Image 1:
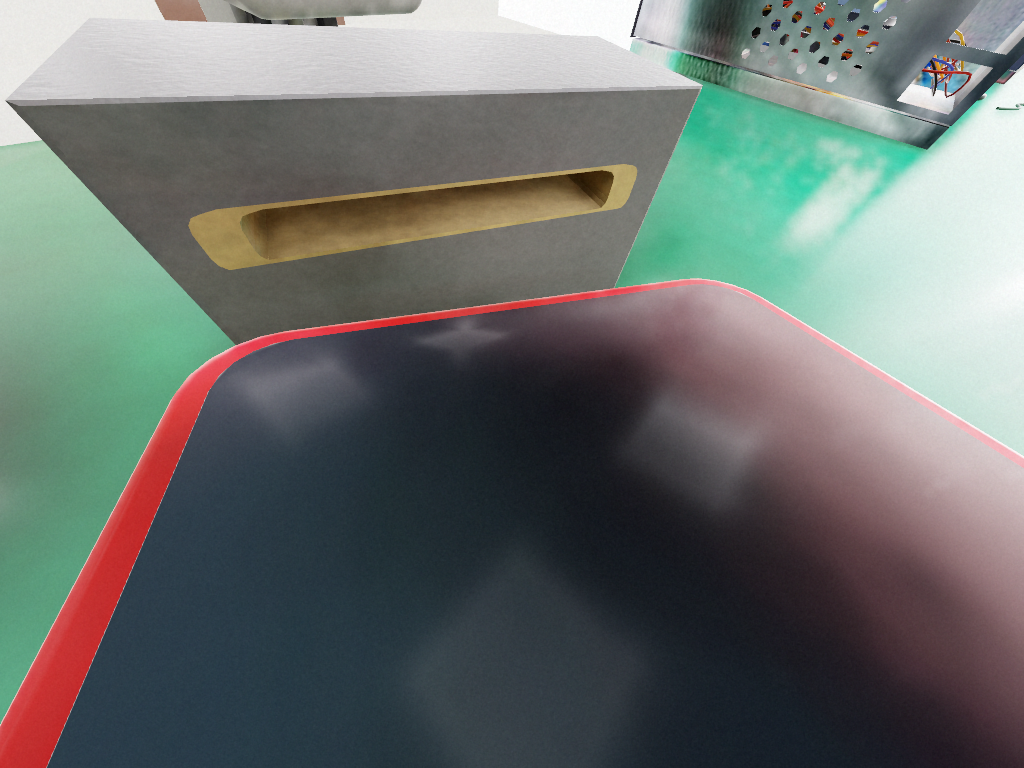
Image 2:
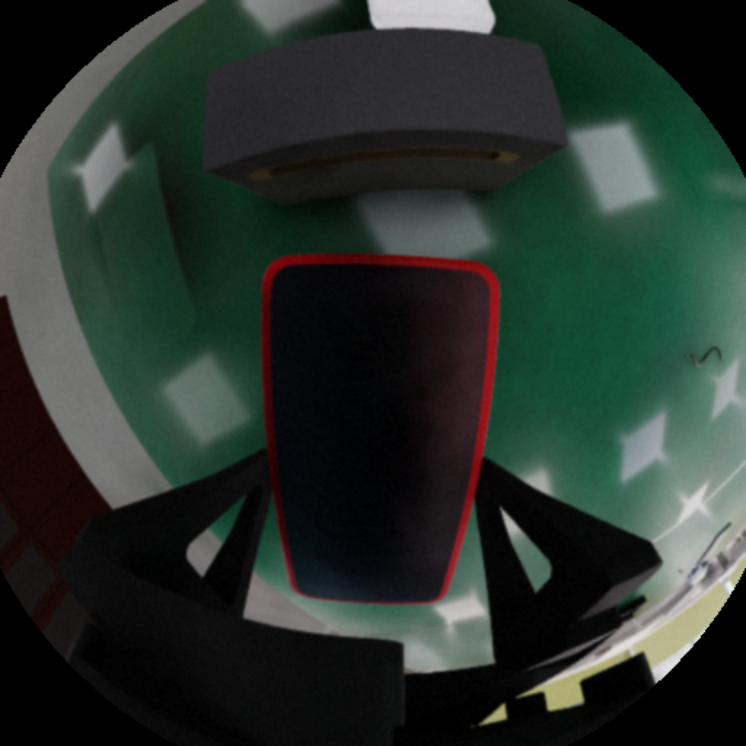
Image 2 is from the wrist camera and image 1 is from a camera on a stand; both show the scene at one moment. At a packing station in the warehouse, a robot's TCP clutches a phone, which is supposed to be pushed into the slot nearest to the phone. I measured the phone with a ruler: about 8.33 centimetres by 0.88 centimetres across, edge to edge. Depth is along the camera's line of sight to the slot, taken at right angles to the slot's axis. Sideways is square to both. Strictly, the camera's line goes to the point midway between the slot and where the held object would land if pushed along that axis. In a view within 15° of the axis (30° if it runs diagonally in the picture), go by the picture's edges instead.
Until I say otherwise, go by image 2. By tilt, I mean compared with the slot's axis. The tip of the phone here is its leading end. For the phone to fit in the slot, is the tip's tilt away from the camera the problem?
Yes

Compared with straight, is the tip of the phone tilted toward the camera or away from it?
The tip is tilted 11° away from the camera.

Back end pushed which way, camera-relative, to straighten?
Away from the camera.

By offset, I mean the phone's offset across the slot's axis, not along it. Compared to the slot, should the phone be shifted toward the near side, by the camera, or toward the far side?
Toward the far side, 2 mm.

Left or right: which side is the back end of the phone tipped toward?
Left

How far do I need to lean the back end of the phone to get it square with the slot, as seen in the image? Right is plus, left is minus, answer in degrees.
6°

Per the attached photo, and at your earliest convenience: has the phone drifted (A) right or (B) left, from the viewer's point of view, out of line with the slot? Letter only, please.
B

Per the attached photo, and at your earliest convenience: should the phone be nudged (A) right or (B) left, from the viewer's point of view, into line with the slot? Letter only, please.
A

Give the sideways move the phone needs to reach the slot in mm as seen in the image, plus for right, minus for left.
+3 mm
